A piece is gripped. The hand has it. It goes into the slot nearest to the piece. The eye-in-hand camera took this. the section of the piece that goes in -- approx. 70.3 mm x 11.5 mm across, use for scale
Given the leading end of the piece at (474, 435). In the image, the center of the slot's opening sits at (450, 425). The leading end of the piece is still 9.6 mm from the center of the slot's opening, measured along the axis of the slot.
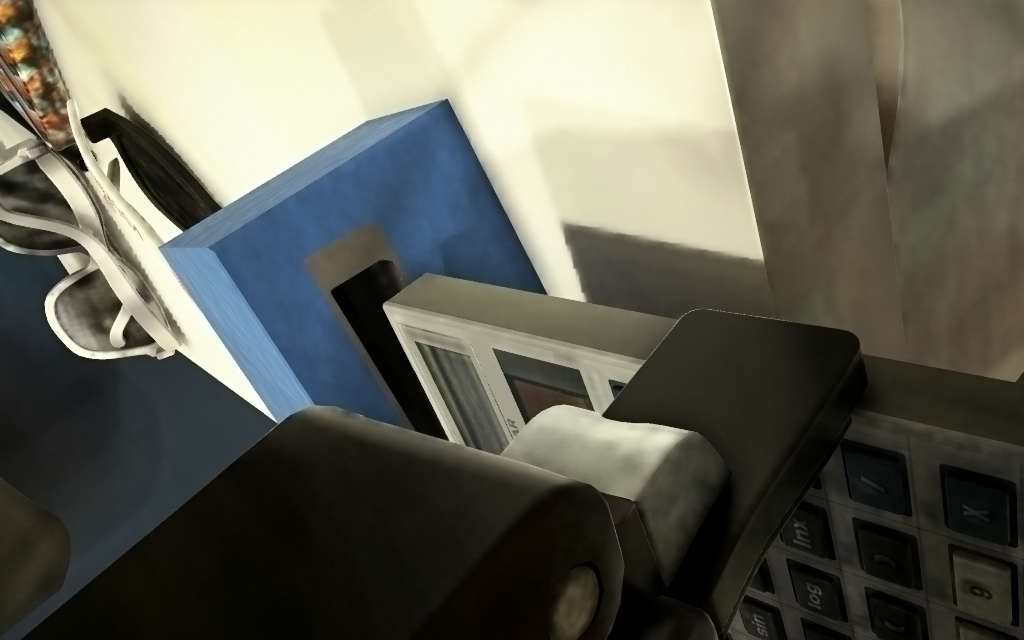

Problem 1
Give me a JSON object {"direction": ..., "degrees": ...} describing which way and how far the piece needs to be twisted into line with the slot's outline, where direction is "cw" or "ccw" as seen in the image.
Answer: {"direction": "cw", "degrees": 2}

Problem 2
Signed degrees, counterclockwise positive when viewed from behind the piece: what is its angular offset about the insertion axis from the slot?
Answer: +2

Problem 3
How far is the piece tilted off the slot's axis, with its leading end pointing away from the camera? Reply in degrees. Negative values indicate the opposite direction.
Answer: -15

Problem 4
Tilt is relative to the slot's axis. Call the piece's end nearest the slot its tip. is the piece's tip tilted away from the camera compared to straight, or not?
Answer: no

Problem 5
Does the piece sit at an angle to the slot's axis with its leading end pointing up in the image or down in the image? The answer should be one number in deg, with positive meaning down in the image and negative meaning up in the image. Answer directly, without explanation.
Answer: -1

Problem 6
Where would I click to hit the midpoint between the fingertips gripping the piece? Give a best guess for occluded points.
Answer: (845, 510)

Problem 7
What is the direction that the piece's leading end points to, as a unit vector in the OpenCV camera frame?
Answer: [-0.73, -0.16, 0.67]

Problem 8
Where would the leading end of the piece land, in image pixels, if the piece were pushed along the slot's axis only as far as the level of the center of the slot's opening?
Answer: (449, 426)
